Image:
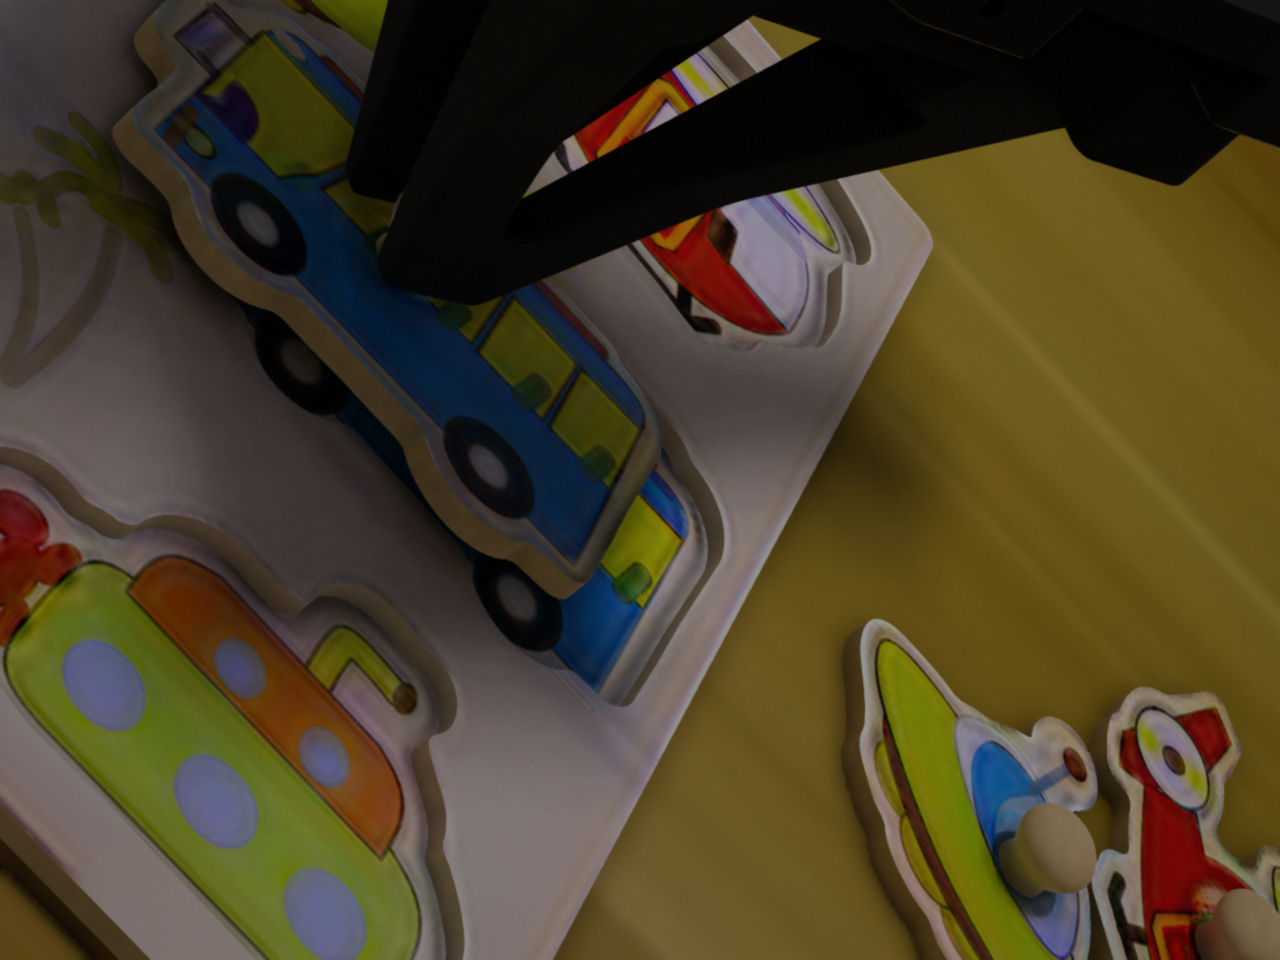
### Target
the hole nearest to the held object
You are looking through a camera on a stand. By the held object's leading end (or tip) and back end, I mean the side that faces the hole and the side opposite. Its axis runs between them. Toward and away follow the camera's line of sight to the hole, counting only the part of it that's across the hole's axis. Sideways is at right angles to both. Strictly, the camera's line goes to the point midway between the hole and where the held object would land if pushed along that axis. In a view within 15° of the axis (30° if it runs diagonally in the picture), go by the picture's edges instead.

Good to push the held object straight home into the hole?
Not yet. Tilt the held object's back end 7° toward the viewer, pivoting on its leading end. Shift the held object 14.4 mm toward the bottom of the picture and 6.7 mm away from the viewer. Then guide it straight in.
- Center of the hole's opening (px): [458, 375]
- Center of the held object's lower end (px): [376, 281]
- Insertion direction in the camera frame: [-0.67, 0.48, 0.56]
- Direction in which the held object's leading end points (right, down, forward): [-0.69, 0.55, 0.47]
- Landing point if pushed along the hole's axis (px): [354, 300]
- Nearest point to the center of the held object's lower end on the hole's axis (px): [481, 357]
